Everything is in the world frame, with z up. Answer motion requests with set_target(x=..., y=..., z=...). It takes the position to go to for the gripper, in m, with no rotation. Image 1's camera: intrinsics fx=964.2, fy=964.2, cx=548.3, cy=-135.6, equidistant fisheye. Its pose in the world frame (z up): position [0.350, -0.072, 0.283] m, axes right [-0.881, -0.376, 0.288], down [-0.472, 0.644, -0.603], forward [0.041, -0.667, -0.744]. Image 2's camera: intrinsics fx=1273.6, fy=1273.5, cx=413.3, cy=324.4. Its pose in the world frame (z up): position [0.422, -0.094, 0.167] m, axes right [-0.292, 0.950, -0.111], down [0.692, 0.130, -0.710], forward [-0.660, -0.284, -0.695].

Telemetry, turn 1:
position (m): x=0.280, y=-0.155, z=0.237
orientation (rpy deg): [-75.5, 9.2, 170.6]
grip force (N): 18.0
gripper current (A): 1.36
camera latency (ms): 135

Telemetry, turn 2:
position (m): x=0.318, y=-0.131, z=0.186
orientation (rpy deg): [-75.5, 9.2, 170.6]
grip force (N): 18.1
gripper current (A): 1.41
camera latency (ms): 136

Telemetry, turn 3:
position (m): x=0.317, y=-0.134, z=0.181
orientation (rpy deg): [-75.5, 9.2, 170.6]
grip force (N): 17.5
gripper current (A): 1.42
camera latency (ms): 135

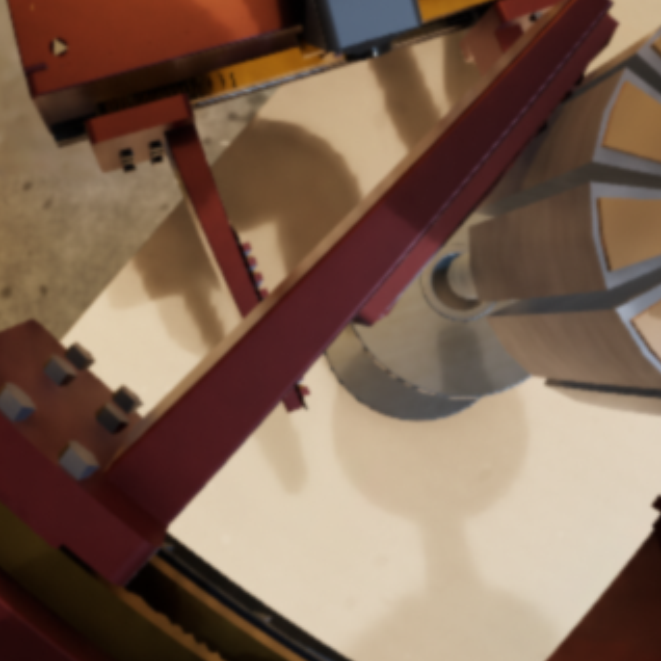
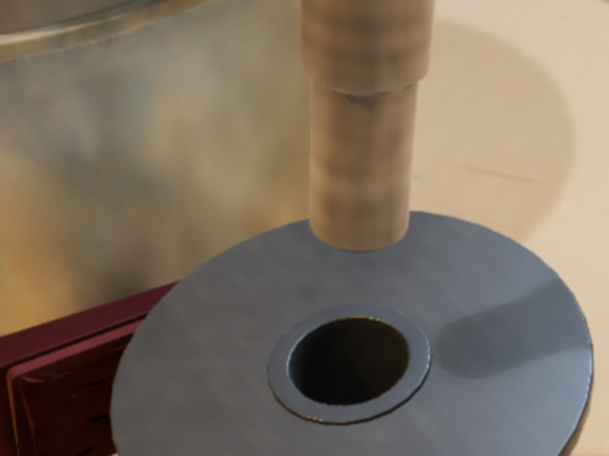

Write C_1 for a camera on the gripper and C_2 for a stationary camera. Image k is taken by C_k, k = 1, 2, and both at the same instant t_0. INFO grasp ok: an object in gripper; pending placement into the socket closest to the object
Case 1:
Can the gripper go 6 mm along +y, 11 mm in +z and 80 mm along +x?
set_target(x=0.397, y=-0.128, z=0.192)

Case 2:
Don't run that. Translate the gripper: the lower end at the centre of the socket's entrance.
set_target(x=0.316, y=-0.139, z=0.160)

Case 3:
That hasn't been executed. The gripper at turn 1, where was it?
x=0.280, y=-0.155, z=0.237
